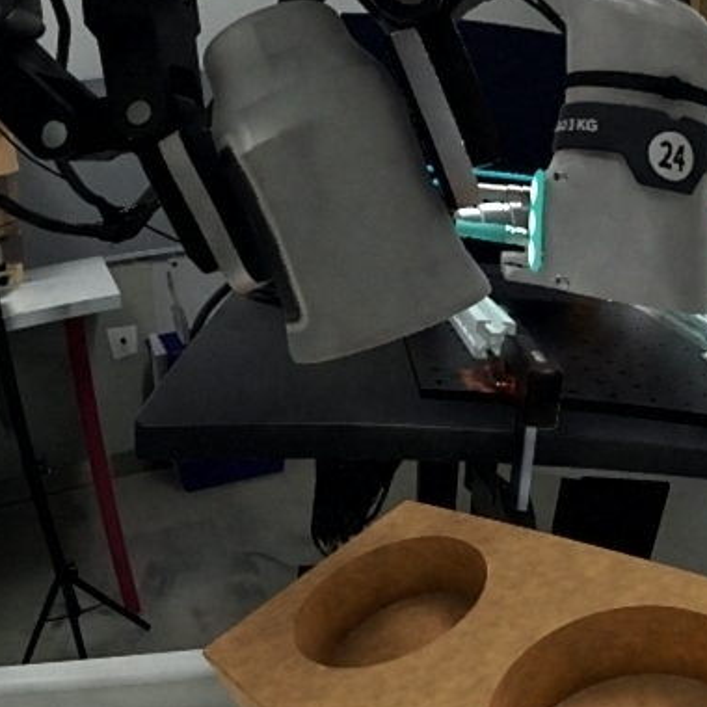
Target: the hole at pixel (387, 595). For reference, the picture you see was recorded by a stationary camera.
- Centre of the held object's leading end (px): [391, 322]
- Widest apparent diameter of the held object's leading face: 210 px
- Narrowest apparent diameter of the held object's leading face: 31 px
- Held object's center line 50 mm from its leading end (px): [301, 107]
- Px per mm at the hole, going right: 4.5
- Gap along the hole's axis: 52.9 mm
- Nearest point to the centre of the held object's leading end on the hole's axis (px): [286, 378]
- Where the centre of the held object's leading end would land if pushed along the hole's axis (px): [469, 529]
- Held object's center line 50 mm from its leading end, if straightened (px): [299, 108]

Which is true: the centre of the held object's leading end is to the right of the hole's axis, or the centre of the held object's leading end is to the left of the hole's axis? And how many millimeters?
Right, 23.5 mm

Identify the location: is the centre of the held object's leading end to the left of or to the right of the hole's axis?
Right

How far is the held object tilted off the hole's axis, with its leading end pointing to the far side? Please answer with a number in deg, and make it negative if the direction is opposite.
0

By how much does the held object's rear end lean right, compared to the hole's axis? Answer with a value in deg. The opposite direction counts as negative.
1

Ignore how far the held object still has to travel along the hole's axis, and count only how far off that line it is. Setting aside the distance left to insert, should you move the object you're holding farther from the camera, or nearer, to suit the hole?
Nearer
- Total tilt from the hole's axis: 1°
